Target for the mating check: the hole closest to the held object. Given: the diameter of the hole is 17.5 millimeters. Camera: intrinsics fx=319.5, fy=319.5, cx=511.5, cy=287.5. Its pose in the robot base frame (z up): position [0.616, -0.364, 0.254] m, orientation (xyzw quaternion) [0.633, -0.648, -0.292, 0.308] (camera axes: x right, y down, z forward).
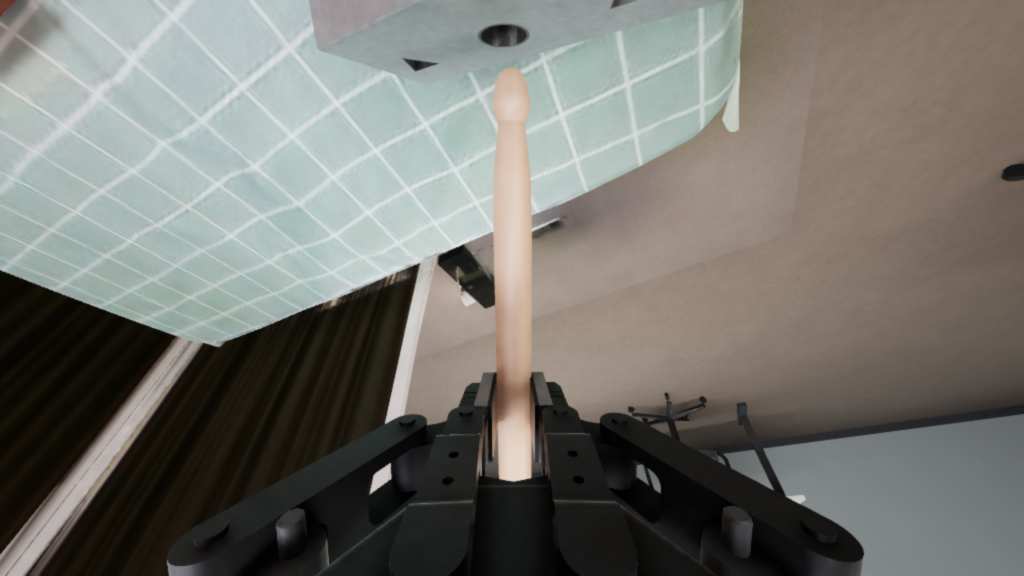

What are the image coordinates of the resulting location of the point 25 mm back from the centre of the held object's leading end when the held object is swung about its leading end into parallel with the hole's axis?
[512, 143]
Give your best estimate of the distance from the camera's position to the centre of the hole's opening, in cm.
15.4 cm
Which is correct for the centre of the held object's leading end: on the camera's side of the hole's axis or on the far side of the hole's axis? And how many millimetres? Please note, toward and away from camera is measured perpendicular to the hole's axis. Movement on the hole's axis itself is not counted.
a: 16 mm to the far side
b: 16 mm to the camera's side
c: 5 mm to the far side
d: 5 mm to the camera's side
d
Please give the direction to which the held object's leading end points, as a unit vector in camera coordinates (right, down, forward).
[-0.01, -0.98, -0.21]
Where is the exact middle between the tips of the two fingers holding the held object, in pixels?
[513, 398]
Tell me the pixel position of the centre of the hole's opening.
[503, 36]
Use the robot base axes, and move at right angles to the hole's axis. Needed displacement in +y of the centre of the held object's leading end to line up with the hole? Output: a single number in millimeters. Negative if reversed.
2
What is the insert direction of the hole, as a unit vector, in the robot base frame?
[0.84, 0.00, -0.54]
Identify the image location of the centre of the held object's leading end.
[510, 70]
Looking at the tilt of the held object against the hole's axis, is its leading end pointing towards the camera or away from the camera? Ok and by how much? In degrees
5.2 degrees away
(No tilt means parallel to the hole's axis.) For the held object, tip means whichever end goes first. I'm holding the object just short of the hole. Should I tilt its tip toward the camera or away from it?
Toward the camera.
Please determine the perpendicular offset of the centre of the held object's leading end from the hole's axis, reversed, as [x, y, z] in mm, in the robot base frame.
[-3.0, 2.3, -4.6]
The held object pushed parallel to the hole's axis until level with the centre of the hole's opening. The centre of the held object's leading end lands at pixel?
[510, 29]
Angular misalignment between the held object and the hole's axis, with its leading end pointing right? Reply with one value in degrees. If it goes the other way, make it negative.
0.7
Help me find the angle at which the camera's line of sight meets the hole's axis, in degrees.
69.0
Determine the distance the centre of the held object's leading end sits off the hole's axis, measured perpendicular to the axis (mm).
6
